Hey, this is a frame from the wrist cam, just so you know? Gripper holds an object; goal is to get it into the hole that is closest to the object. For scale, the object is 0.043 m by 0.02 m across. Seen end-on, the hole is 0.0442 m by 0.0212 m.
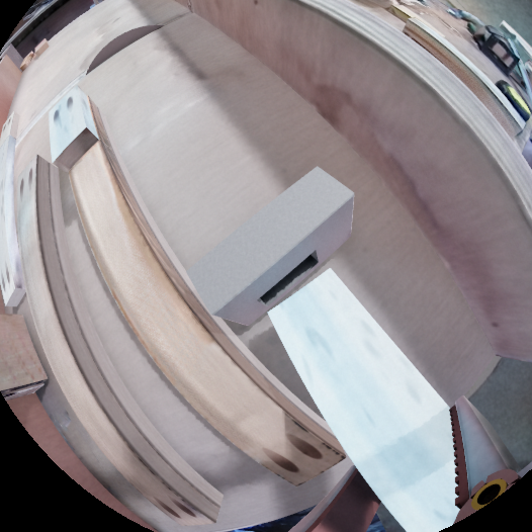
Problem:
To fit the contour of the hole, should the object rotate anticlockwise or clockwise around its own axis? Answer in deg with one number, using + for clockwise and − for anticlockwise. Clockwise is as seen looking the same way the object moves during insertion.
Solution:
4.0
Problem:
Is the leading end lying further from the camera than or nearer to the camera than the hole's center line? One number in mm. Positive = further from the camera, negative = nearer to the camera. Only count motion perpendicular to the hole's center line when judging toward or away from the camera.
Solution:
-0.3
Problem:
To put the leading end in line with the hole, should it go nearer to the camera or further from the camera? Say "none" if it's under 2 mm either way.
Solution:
none
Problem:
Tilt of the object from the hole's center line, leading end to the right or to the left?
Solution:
Right
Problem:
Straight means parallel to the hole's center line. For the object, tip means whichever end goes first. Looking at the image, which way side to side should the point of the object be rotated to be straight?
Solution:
Left
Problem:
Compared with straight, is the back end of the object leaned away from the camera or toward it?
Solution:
Toward the camera
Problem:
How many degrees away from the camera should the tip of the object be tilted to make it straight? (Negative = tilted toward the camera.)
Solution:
-20.3°
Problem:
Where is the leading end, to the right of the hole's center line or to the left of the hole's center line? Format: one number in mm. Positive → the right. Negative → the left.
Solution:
-0.5
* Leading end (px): (305, 297)
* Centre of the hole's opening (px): (290, 280)
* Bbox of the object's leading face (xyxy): [266, 267, 339, 323]
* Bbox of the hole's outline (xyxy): [256, 249, 318, 306]
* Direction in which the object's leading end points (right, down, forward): [-0.43, -0.49, 0.76]
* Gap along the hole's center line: 14.4 mm
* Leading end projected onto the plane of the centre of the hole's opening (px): (289, 280)
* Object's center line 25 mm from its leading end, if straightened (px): (334, 329)
